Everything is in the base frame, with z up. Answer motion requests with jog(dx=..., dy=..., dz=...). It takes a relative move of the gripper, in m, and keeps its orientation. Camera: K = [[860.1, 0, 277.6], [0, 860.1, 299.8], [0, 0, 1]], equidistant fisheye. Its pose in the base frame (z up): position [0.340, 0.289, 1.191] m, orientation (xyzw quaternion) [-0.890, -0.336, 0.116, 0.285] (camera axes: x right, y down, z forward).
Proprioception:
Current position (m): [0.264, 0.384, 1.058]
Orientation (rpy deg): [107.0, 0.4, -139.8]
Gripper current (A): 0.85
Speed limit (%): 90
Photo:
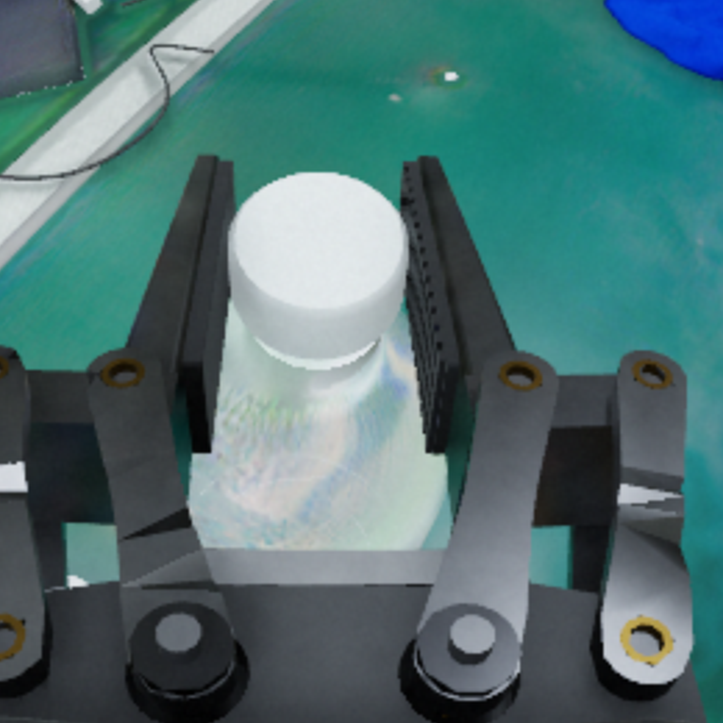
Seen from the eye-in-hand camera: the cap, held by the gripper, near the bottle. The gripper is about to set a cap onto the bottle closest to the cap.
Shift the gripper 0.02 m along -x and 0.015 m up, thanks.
jog(dx=-0.020, dy=0.000, dz=0.015)
